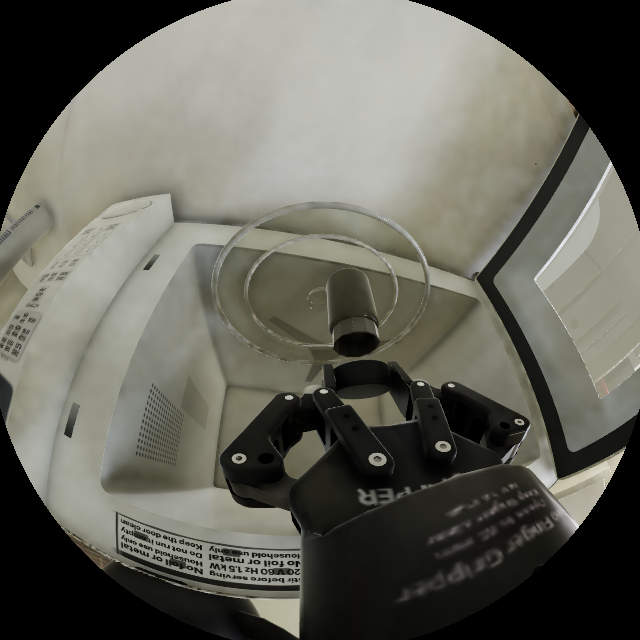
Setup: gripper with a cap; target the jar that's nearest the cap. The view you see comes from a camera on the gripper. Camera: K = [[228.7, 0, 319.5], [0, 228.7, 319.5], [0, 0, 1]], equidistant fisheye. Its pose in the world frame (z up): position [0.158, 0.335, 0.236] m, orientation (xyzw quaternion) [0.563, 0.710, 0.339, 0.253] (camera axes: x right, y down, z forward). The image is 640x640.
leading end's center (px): (360, 370)
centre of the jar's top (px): (356, 345)
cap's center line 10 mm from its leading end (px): (361, 383)
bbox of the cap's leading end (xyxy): [331, 358, 388, 379]
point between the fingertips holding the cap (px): (359, 376)
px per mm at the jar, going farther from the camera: 0.7
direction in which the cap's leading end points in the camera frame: [-0.02, -0.83, 0.55]
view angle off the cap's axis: 70 deg
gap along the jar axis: 2.1 cm
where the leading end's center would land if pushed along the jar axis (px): (356, 346)
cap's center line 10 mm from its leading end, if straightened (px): (361, 382)
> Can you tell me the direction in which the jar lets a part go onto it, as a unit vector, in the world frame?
[0.00, 0.00, -1.00]
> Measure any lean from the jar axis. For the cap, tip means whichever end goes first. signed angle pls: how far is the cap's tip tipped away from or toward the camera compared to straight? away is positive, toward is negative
-6°
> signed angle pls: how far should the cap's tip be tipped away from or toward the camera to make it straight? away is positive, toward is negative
+6°
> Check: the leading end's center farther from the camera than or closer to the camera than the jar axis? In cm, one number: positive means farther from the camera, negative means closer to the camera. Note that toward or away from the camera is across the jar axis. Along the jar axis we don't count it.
0.2
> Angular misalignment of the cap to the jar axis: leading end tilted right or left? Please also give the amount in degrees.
1 deg right
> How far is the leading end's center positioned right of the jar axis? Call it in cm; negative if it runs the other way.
0.0
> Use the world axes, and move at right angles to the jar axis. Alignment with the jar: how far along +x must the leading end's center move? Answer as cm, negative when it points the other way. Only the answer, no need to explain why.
-0.1
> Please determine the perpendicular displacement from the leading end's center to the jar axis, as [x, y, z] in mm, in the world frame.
[-1.3, -0.7, 0.0]
